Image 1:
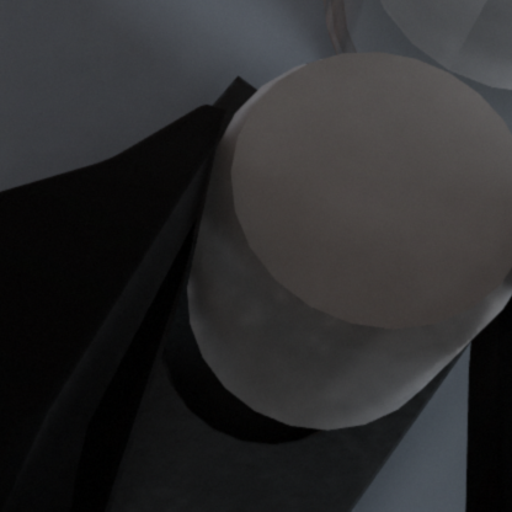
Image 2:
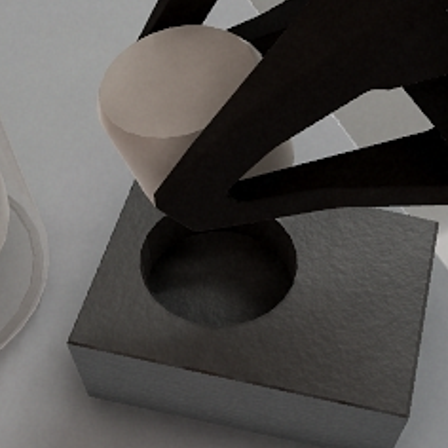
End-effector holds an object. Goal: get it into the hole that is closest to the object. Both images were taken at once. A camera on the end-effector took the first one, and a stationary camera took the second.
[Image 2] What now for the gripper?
Tilt the object's rear end 15 degrees right, pivoting on its leading end. Move the object 5 mm closer to the camera. Then guide it straight in.
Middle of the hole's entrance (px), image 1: (278, 317)
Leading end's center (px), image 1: (325, 290)
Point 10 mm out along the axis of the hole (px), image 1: (282, 308)
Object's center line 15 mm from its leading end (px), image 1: (352, 240)
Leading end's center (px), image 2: (217, 162)
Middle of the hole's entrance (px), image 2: (219, 259)
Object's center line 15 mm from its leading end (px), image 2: (198, 121)
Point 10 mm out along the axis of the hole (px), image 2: (218, 240)
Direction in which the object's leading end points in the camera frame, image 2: [0.13, 0.52, 0.85]
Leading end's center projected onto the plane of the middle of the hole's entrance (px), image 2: (220, 245)
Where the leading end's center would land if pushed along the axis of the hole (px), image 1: (302, 327)
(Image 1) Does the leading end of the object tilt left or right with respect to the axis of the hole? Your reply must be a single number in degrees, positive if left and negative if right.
7
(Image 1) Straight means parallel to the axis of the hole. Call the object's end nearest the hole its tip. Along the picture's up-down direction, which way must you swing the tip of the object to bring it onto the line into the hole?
Upward
